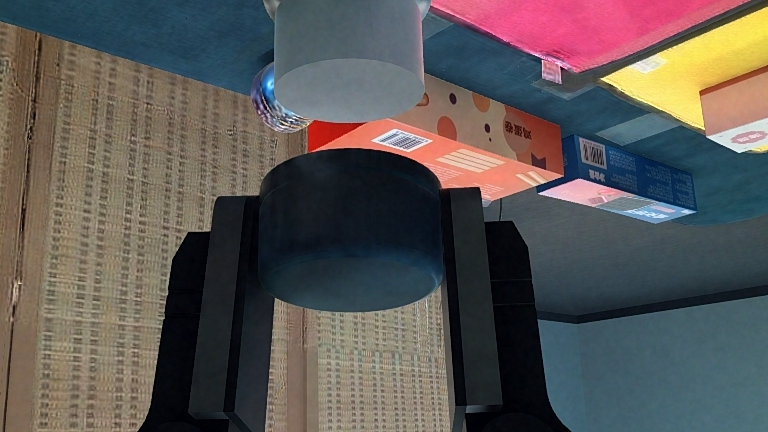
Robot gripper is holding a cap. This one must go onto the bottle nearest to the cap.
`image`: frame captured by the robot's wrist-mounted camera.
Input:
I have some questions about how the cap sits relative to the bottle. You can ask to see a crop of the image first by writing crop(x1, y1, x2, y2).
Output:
crop(230, 30, 560, 360)
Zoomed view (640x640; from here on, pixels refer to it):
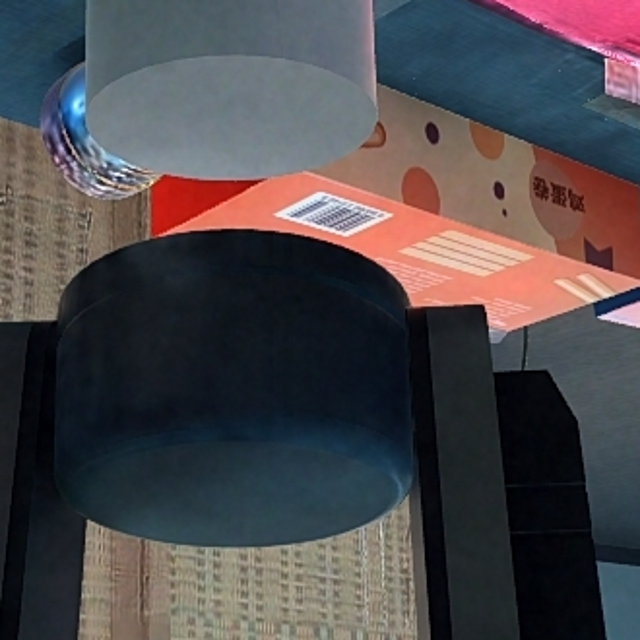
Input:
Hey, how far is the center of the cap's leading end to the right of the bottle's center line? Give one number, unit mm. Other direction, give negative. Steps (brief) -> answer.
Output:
Leading end at (235, 313), bottle at (232, 125)
Gap along the axis ≈ 17.8 mm
Pushed straight on, it lands at (232, 133)
Its miss has a component of 0.7 px to the right
Scale that way ≈ 10.75 px/mm
Offset = 0.7 / 10.75 = 0.1 mm
Answer: +0.1
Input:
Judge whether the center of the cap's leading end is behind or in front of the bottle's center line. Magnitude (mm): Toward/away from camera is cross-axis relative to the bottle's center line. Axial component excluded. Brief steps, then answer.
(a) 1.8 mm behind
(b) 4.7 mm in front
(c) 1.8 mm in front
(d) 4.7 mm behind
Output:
Leading end at (235, 313), bottle at (232, 125)
Gap along the axis ≈ 17.8 mm
Pushed straight on, it lands at (232, 133)
Its miss has a component of 8.3 px away from the viewer
Scale that way ≈ 4.67 px/mm
Offset = 8.3 / 4.67 = 1.8 mm
Answer: a
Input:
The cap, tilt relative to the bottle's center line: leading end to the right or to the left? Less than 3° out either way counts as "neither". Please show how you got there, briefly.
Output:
Leading end at (235, 313)
10 mm back along its center line: (235, 416)
If it were straight, that would be at (237, 421)
The difference has a component of 1.9 px to the left
At about 11.39 px/mm, that's 1.9 / 11.39 = 0.2 mm
Its rear end leans asin(0.2 / 10) = 1° that way, so its leading end points to the right
Answer: neither
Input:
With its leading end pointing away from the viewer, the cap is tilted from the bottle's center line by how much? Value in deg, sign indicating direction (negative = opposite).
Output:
+9
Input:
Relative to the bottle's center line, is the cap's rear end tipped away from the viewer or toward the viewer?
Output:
Toward
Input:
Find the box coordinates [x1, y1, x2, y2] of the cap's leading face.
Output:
[58, 225, 411, 385]
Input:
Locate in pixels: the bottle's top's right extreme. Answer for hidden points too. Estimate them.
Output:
(378, 124)
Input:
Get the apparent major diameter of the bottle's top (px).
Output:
290 px
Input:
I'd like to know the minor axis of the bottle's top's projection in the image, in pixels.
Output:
128 px
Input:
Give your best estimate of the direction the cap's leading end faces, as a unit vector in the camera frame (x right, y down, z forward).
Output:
[-0.02, -0.91, 0.42]
